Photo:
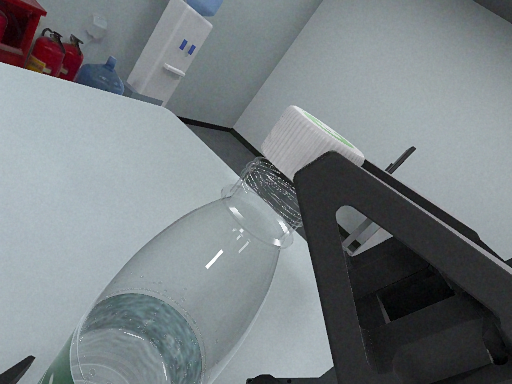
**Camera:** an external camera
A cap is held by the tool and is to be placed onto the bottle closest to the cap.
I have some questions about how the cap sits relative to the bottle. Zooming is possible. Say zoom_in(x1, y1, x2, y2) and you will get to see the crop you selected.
zoom_in(240, 90, 360, 210)
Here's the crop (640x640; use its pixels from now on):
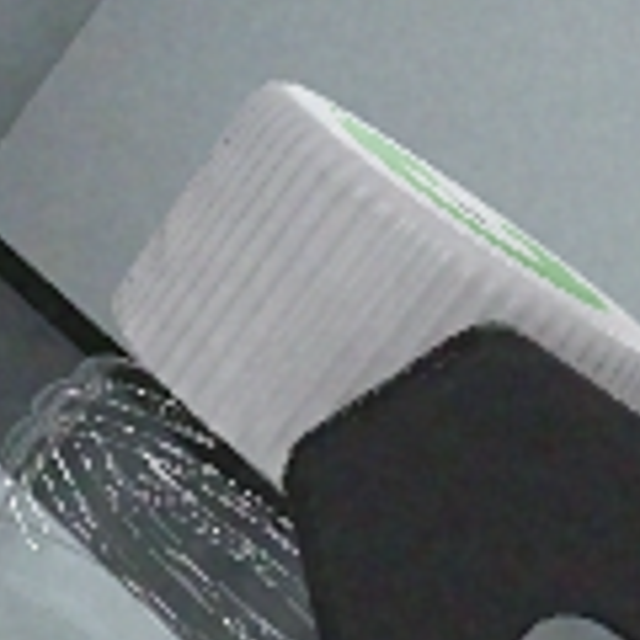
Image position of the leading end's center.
[311, 428]
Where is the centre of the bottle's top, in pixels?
[250, 483]
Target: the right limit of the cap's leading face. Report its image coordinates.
[506, 572]
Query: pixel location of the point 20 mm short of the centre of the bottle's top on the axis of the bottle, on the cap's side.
[453, 243]
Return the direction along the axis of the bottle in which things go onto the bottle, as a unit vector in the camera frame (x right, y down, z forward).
[-0.60, 0.74, 0.32]
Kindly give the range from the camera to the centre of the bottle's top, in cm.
10.6 cm
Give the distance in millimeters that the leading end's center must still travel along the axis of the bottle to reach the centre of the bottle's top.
5.1 mm
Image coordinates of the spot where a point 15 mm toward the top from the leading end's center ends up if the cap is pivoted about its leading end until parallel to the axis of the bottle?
[464, 247]
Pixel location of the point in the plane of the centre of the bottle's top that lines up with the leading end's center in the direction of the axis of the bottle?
[262, 487]
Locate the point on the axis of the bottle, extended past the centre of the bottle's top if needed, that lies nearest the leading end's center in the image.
[300, 424]
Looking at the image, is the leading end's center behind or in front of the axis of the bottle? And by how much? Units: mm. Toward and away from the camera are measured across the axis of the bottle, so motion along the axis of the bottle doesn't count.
behind, 1.5 mm
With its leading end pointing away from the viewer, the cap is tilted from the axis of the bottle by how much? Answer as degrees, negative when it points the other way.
3
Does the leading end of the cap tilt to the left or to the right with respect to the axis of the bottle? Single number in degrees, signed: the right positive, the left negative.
3
